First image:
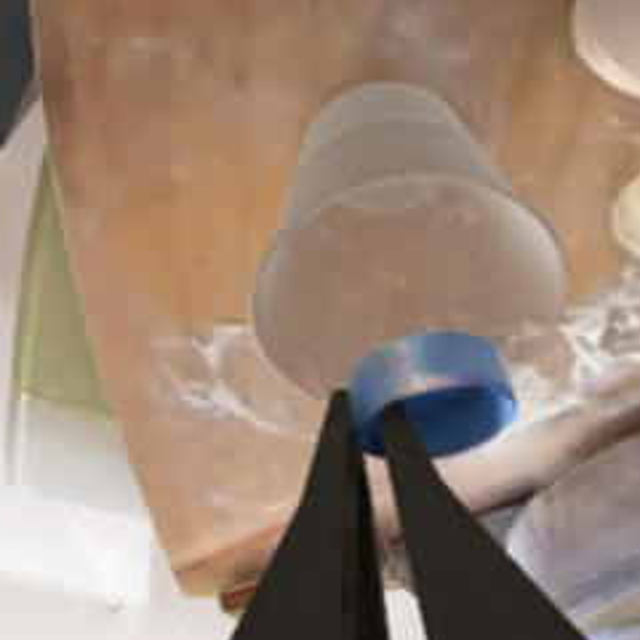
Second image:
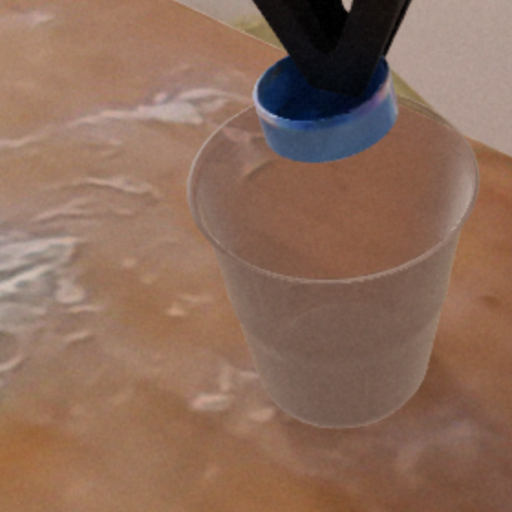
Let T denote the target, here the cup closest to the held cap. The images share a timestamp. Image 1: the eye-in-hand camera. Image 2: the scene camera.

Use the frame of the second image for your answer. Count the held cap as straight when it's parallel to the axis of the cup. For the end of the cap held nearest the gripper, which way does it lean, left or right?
left
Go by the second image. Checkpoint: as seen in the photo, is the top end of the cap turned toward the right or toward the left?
left
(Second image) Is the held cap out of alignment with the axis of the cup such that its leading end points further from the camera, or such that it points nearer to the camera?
Nearer
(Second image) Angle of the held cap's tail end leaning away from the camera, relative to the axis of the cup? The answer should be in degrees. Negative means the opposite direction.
4
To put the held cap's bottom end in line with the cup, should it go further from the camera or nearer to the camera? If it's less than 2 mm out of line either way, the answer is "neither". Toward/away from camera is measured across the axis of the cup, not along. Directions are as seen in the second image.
neither
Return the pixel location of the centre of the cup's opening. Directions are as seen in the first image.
(413, 315)
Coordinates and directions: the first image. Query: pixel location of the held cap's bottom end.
(426, 374)
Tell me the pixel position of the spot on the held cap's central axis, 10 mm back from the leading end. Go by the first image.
(434, 416)
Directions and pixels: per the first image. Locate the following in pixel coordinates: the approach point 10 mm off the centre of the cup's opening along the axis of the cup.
(418, 347)
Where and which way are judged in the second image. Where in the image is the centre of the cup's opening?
(334, 174)
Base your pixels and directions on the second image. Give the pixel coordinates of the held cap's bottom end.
(332, 122)
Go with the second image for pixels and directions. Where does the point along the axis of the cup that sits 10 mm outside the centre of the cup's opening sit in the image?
(333, 145)
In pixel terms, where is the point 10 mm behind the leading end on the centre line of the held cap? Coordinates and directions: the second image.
(323, 89)
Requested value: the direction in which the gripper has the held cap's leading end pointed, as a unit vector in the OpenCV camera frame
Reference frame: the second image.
[0.14, 0.81, 0.58]
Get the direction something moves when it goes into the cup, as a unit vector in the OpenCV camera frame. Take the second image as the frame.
[-0.04, 0.78, 0.62]
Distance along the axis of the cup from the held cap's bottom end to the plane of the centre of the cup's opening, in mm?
17.9 mm
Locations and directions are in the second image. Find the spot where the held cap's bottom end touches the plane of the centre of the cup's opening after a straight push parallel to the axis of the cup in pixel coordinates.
(334, 175)
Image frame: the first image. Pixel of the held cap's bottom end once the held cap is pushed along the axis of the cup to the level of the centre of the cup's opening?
(414, 314)
